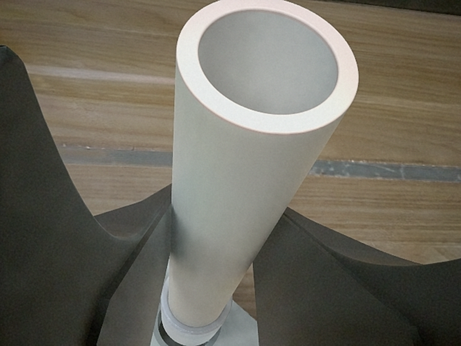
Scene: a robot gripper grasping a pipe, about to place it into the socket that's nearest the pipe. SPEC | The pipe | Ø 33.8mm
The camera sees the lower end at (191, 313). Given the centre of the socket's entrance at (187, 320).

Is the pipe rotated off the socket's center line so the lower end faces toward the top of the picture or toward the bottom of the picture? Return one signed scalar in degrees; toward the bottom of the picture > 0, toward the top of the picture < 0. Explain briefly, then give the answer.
Lower end at (191, 313)
50 mm back along its center line: (198, 292)
If it were straight, that would be at (198, 288)
The difference has a component of 4.3 px toward the bottom of the picture
At about 2.21 px/mm, that's 4.3 / 2.21 = 1.9 mm
Its tail end leans asin(1.9 / 50) = 2° that way, so its lower end points toward the top of the picture
=> -2
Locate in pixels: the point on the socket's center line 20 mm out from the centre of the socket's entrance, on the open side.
(189, 312)
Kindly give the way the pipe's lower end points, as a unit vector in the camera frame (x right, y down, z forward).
[-0.14, 0.49, 0.86]
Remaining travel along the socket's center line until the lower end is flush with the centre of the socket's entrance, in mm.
Can't tell exactly from nearly end-on: about 15 to 42 mm. A look from the side would settle it.
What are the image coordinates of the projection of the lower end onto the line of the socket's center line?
(189, 312)
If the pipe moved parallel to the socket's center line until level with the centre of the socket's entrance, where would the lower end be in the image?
(189, 321)
